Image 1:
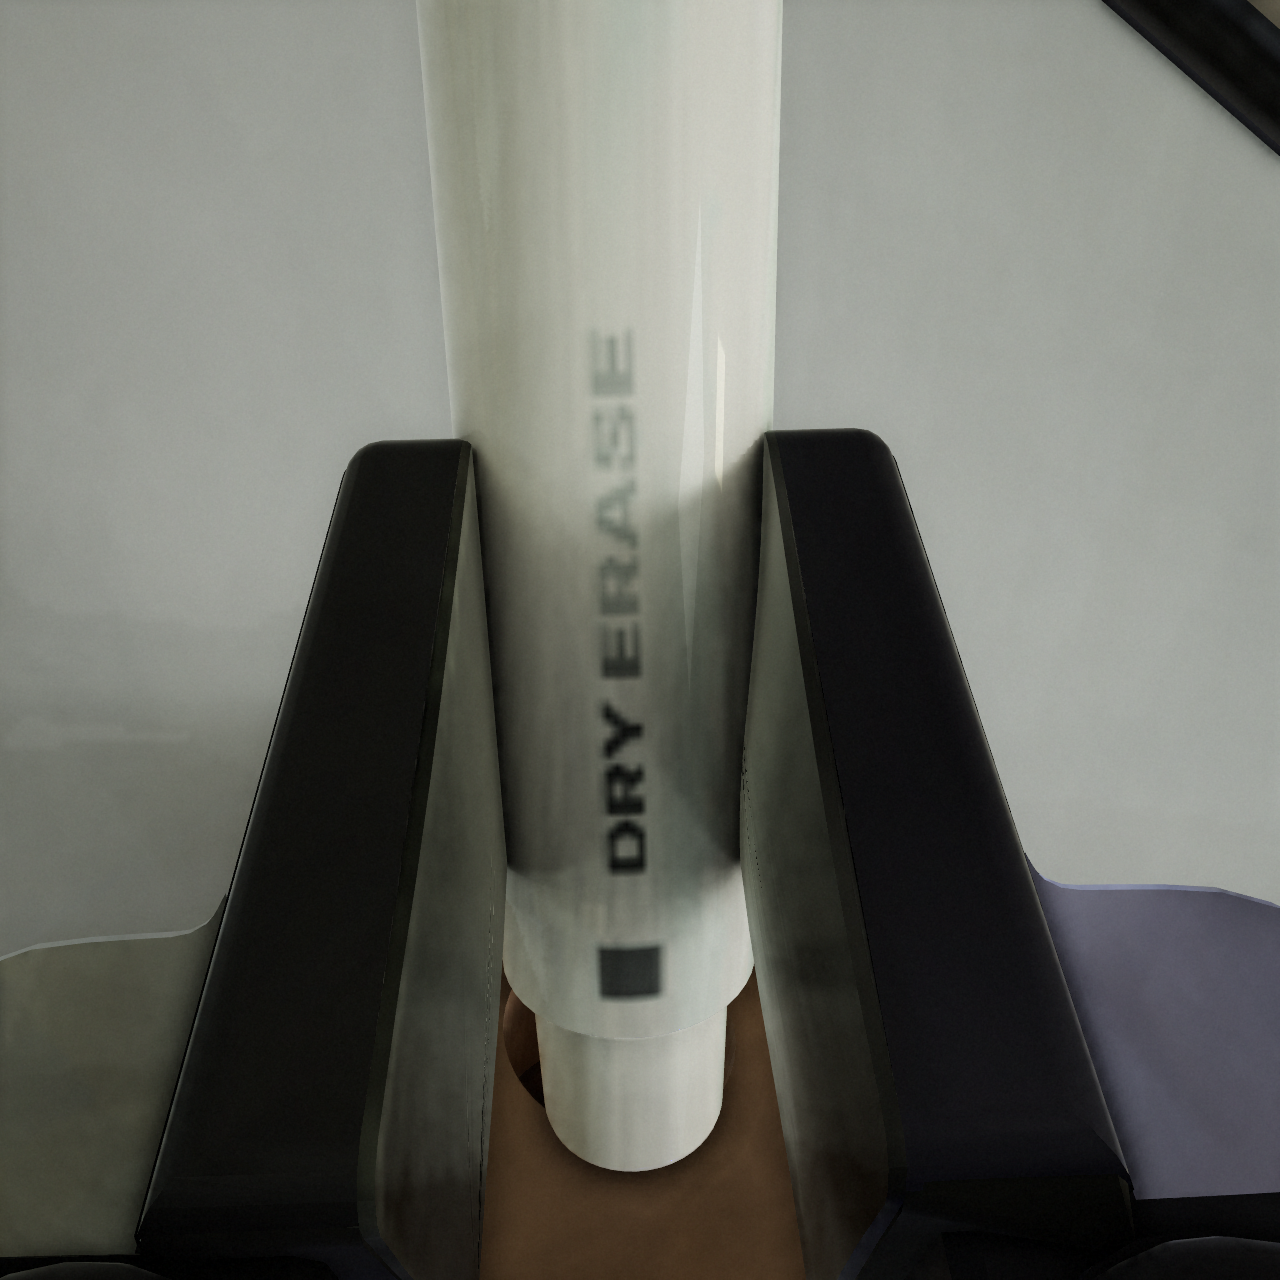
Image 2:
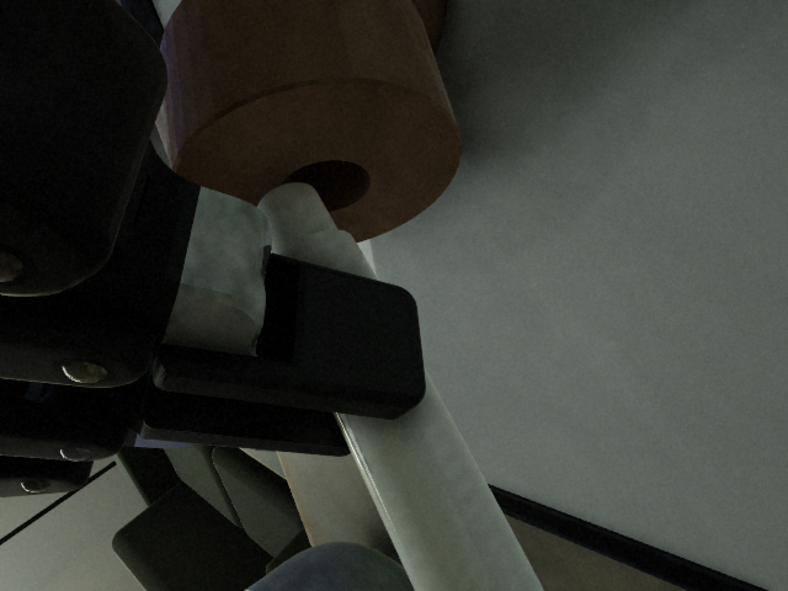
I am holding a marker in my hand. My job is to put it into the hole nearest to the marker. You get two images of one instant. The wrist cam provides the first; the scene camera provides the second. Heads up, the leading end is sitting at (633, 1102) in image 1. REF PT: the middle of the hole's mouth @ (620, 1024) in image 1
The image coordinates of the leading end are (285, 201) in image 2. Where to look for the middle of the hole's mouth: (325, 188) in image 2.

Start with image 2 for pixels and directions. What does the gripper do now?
Swing the marker's back end 13.8° left and 2.2° away from the camera, pivoting on its leading end. Shift the marker 8.8 mm right and 4.3 mm away from the camera. Then slide it straight in.
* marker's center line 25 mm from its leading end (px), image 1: (625, 810)
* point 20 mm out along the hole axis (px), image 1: (653, 854)
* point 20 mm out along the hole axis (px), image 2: (343, 271)
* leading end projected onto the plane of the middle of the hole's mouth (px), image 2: (282, 184)
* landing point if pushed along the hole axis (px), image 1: (626, 1135)
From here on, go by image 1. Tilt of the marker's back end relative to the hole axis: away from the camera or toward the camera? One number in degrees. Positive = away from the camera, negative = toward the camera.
9.4
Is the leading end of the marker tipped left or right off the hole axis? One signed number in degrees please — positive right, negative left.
10.4
